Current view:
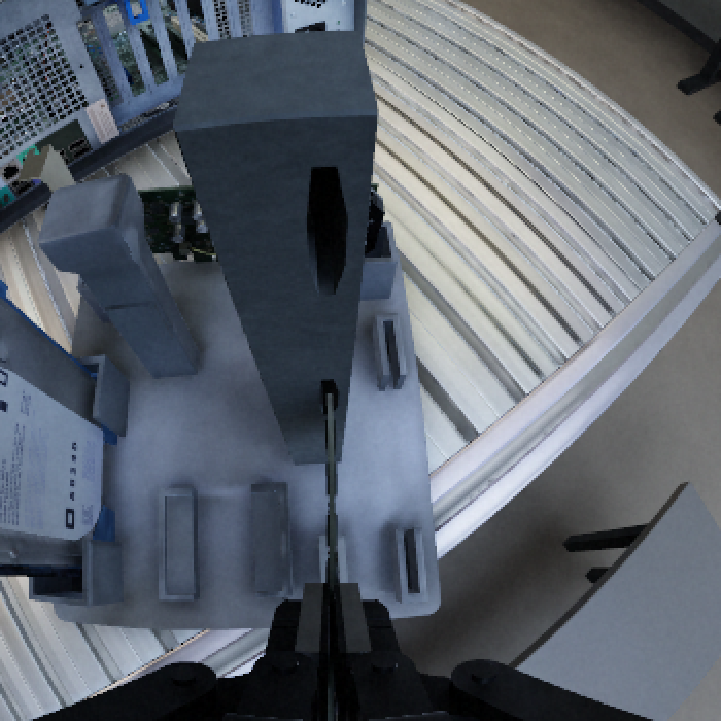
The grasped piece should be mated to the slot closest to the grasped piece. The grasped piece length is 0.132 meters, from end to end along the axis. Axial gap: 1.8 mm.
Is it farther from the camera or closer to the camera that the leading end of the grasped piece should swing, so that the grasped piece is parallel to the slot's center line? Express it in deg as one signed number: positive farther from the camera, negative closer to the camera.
2
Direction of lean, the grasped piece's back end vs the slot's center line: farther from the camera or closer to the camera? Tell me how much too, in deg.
Farther, 2°
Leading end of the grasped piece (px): (329, 407)
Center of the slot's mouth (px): (328, 399)
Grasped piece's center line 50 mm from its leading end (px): (330, 570)
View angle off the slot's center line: 72°
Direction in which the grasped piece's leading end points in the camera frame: [0.00, -0.95, 0.30]
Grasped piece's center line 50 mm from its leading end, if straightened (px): (339, 570)
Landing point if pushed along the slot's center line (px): (329, 402)
